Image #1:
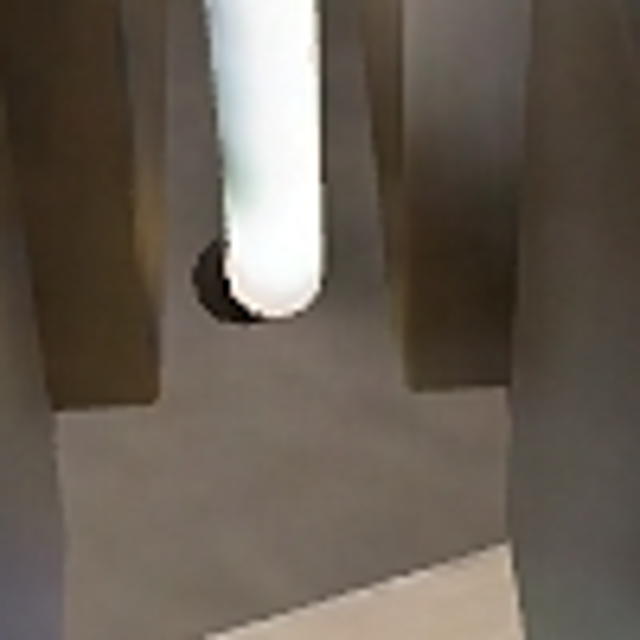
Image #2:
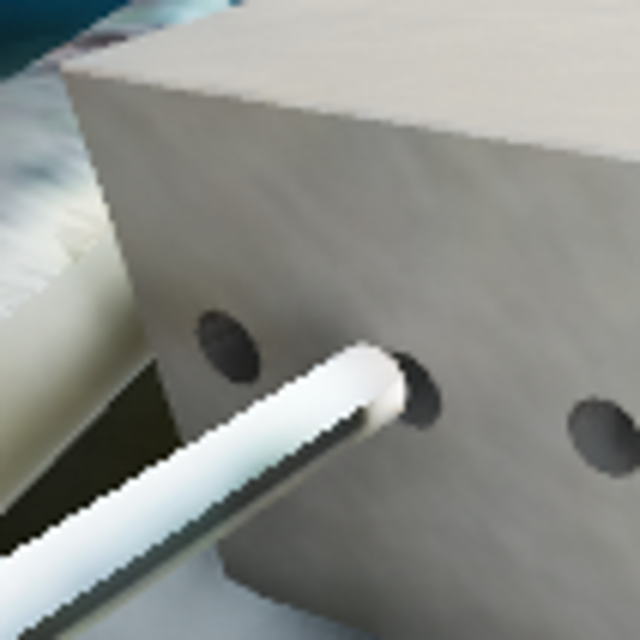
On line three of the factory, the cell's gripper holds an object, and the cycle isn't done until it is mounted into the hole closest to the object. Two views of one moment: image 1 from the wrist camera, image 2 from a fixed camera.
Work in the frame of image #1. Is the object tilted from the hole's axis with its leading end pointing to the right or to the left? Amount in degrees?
Right, 1°
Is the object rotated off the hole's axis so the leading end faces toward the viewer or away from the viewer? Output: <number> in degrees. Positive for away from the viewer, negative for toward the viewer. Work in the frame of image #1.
2
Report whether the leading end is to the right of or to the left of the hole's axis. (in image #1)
Right
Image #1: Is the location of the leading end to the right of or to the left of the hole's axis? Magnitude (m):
Right, 0.0027 m
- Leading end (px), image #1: [275, 275]
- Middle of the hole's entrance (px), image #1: [243, 277]
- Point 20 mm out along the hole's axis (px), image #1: [237, 143]
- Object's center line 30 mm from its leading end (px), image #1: [262, 76]
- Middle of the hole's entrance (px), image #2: [406, 390]
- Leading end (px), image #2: [378, 379]
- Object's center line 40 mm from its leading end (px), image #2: [76, 575]
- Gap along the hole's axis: 0.0010 m
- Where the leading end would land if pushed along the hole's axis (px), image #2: [384, 375]
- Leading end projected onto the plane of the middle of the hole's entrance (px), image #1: [276, 281]
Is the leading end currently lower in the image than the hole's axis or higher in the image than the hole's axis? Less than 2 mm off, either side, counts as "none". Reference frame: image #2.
Higher
